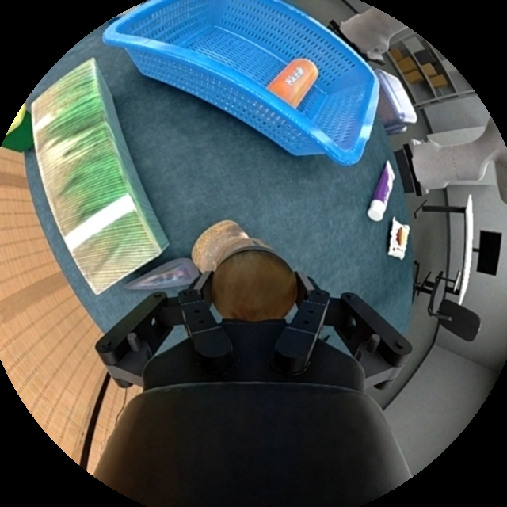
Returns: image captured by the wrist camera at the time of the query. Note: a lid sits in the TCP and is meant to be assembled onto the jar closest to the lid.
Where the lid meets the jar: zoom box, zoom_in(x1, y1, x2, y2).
zoom_in(180, 220, 310, 350)
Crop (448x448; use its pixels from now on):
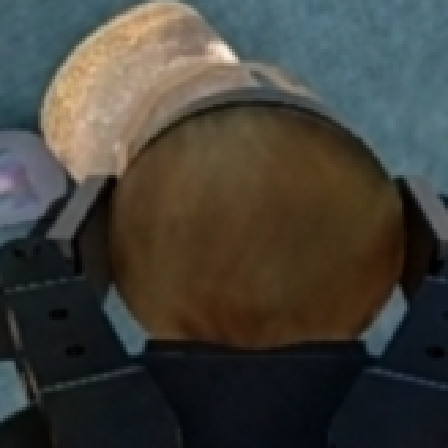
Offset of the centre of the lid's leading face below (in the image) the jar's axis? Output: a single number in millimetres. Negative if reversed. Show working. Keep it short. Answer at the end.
Leading end at (255, 222), jar at (238, 178)
Gap along the axis ≈ 13.2 mm
Pushed straight on, it lands at (237, 207)
Its miss has a component of 29.5 px toward the bottom of the picture
Scale that way ≈ 3.78 px/mm
Offset = 29.5 / 3.78 = 7.8 mm
Answer: 7.8
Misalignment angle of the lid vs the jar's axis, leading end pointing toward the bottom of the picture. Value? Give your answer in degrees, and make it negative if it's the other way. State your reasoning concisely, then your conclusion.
Leading end at (255, 222)
10 mm back along its center line: (255, 239)
If it were straight, that would be at (270, 235)
The difference has a component of 2.7 px toward the bottom of the picture
At about 4.2 px/mm, that's 2.7 / 4.2 = 0.6 mm
Its back end leans asin(0.6 / 10) = 3° that way, so its leading end points toward the top of the picture
Answer: -3
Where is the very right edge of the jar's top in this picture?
(341, 168)
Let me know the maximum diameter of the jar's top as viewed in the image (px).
228
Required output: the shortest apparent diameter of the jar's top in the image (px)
208
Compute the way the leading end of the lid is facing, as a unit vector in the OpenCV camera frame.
[0.01, -0.21, 0.98]
